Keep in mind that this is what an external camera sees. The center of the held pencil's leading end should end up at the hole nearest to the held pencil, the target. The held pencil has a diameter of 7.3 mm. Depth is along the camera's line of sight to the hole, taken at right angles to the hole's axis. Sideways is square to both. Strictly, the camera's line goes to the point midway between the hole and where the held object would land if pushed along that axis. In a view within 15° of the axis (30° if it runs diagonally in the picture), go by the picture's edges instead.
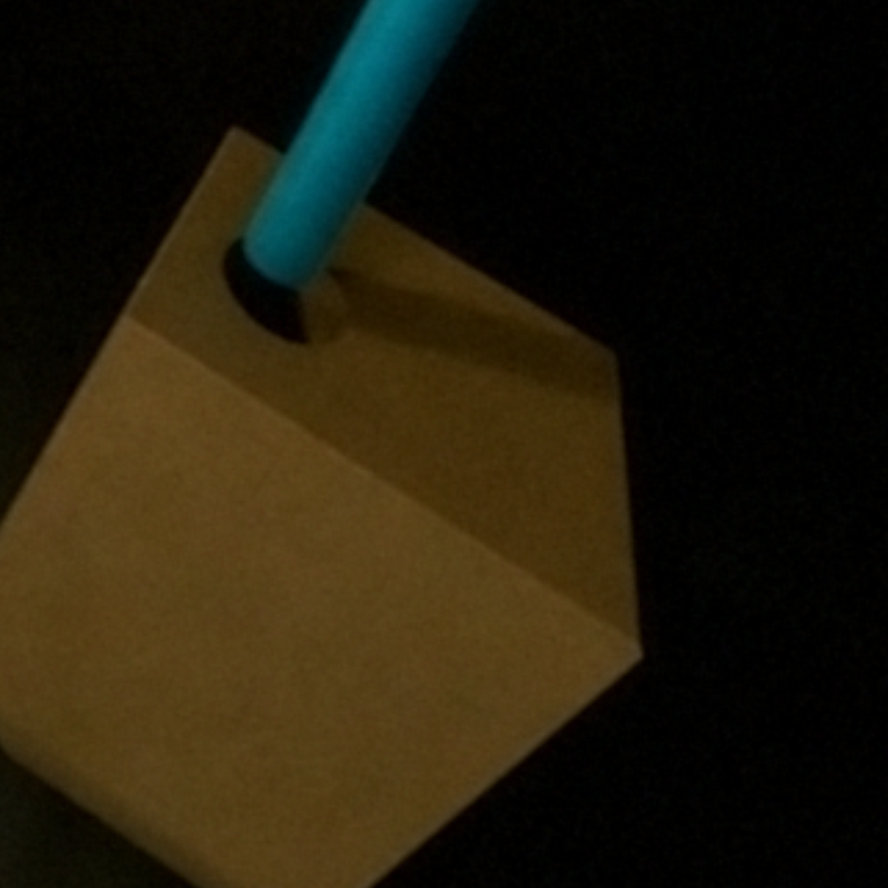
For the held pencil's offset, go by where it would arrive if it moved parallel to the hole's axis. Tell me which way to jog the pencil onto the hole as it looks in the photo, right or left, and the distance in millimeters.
Right, 1.7 millimeters
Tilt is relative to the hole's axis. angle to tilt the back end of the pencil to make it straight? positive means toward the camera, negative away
+3°
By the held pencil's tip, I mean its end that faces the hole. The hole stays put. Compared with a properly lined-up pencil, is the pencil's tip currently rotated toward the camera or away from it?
The tip is rotated 3° toward the camera.
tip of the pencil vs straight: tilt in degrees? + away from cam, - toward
-3°
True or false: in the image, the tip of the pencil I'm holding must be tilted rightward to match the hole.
False
